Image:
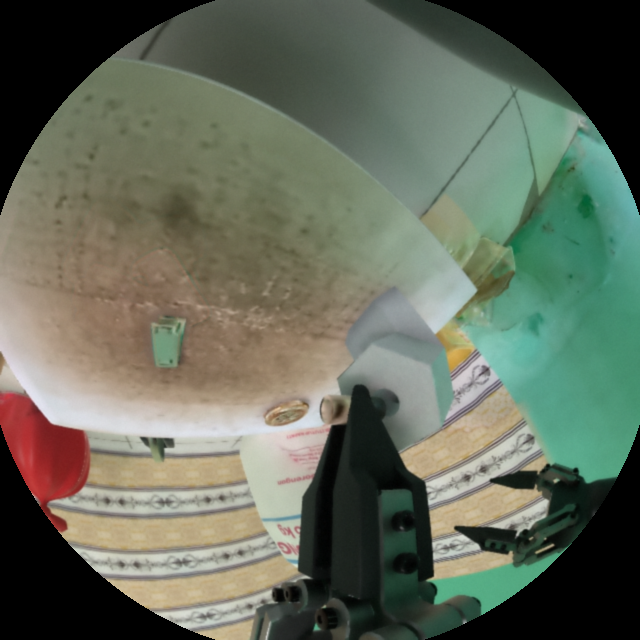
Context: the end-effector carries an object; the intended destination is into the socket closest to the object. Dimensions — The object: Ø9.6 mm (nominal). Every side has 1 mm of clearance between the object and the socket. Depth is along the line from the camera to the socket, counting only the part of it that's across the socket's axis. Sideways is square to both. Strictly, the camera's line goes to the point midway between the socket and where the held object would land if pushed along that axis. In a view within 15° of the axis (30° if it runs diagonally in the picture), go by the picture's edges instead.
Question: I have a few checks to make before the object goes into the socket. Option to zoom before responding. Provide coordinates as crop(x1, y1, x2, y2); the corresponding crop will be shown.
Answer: crop(300, 360, 410, 470)
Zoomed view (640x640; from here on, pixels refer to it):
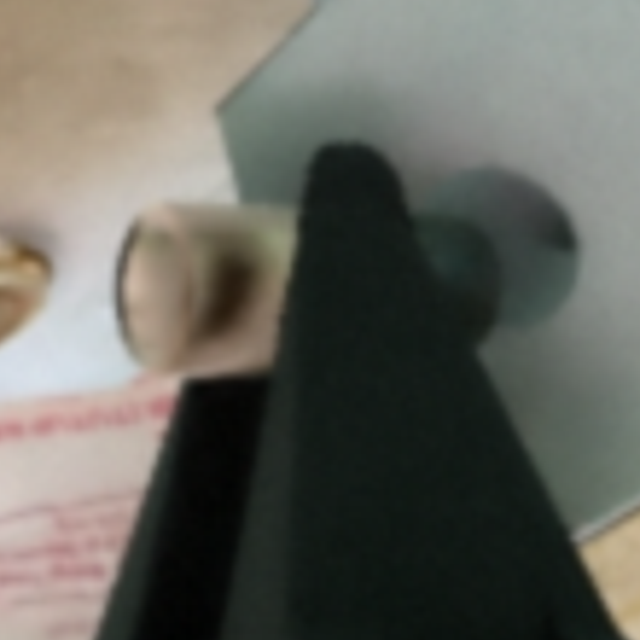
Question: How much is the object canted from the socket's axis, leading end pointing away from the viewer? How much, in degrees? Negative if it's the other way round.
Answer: -4
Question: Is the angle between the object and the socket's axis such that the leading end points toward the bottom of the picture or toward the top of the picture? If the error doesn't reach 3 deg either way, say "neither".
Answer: Down
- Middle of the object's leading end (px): (452, 288)
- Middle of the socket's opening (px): (496, 248)
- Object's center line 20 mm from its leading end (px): (161, 288)
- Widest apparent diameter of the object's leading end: 154 px
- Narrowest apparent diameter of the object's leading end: 100 px
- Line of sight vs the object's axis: 50 deg
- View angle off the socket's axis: 35 deg
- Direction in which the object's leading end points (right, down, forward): [0.90, 0.20, 0.40]
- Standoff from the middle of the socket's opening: 5.9 mm
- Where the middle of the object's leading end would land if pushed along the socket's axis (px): (493, 250)
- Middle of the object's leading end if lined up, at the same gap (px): (456, 286)
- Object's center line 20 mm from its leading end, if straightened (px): (268, 448)
